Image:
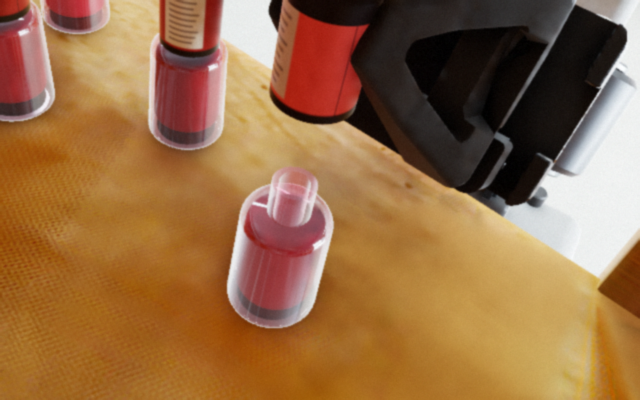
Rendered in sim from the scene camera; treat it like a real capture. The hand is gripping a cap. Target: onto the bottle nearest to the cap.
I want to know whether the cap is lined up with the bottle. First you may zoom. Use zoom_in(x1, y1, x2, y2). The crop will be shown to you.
zoom_in(150, 0, 430, 280)
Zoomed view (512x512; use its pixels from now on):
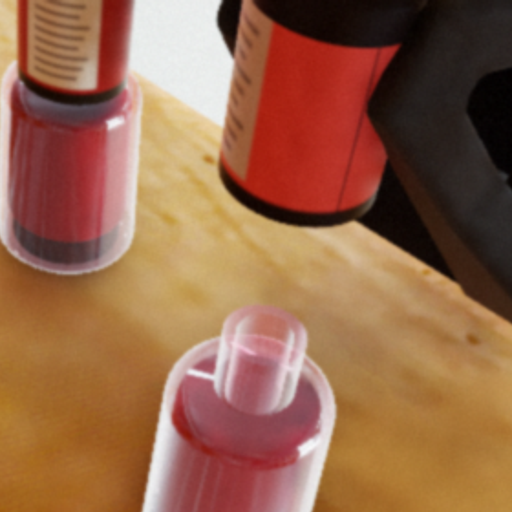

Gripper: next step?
It's lined up and straight, so push it straight on.

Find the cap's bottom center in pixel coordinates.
[297, 176]

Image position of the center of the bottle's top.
[265, 334]

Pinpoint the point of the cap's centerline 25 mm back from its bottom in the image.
[334, 8]

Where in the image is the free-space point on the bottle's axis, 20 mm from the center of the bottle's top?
[287, 235]

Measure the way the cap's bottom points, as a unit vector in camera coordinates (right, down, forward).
[-0.19, 0.70, 0.69]

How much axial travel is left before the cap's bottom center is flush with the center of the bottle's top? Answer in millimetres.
30 mm

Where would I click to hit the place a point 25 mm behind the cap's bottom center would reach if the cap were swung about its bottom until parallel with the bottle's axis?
[333, 11]
